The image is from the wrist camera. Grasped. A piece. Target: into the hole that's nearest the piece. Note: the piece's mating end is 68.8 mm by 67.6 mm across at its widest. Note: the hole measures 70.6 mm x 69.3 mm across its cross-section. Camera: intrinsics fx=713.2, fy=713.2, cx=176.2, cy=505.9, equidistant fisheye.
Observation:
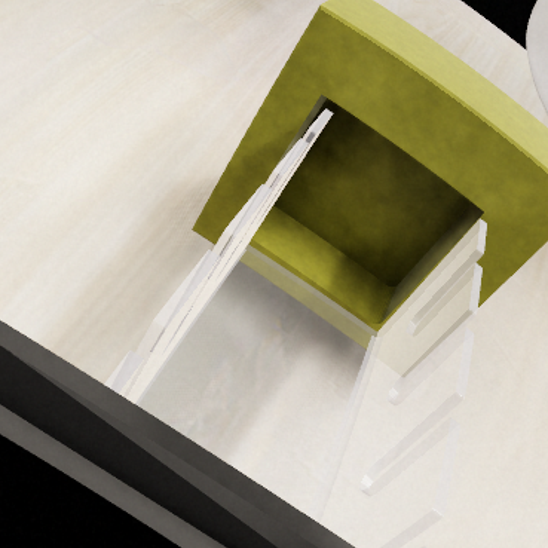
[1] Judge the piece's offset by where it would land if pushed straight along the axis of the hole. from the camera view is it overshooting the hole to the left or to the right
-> to the right
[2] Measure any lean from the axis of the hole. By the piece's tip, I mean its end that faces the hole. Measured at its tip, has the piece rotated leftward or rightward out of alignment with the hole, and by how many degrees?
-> Leftward, 2°
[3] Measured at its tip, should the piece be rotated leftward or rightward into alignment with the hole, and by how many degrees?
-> Rightward, 2°
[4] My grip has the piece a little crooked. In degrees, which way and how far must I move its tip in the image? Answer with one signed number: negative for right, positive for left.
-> -2°
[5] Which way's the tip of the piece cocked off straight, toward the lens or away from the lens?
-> Away
